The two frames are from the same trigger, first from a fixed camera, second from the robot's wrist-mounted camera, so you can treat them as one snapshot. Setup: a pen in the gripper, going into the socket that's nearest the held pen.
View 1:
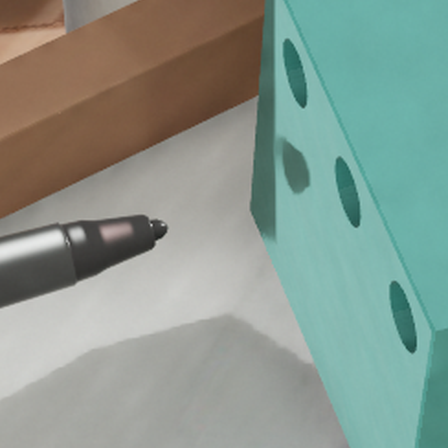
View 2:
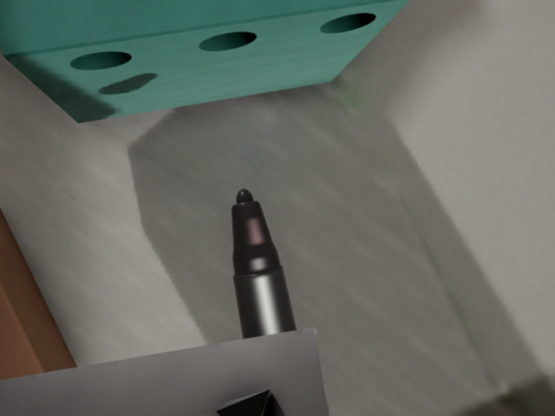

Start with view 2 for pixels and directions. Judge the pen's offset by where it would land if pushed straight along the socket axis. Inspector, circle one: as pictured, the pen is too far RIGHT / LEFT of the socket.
Left

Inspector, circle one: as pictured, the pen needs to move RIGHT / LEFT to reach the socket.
Right

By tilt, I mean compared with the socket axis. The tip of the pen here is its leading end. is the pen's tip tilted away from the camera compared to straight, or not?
no

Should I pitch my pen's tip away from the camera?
Yes.
